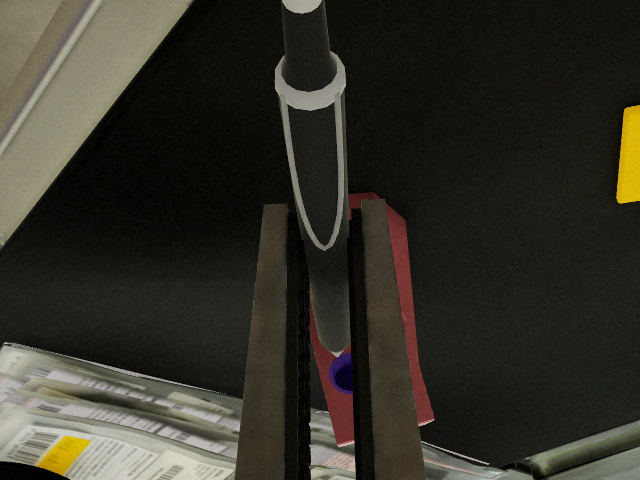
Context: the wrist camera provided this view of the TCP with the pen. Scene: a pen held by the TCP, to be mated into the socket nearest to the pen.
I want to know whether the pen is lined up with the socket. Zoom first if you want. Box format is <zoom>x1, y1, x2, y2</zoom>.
<zoom>300, 290, 410, 400</zoom>
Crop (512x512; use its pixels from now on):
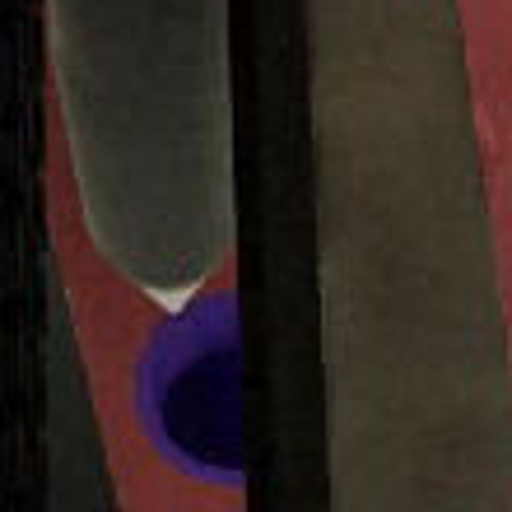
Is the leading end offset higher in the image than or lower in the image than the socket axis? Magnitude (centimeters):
Higher, 0.42 cm
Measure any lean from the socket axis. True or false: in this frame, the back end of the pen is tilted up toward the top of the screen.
True
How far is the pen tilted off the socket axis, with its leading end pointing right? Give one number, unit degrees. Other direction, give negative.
0
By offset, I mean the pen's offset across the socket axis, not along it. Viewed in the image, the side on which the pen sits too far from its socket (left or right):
Left
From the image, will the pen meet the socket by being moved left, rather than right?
No
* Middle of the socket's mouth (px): (231, 387)
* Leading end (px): (173, 307)
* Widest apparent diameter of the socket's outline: 163 px
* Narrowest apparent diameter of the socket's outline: 158 px
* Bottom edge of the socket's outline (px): (232, 470)
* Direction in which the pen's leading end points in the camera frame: [0.05, 0.43, 0.90]
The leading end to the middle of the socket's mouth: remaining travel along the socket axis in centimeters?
Hard to tell from nearly end-on: roughly 0.00 to 1.80 cm. A side view would help.
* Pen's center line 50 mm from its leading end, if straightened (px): (149, 168)
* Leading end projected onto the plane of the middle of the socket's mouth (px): (176, 322)
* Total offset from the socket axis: 0.55 cm
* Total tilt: 9°
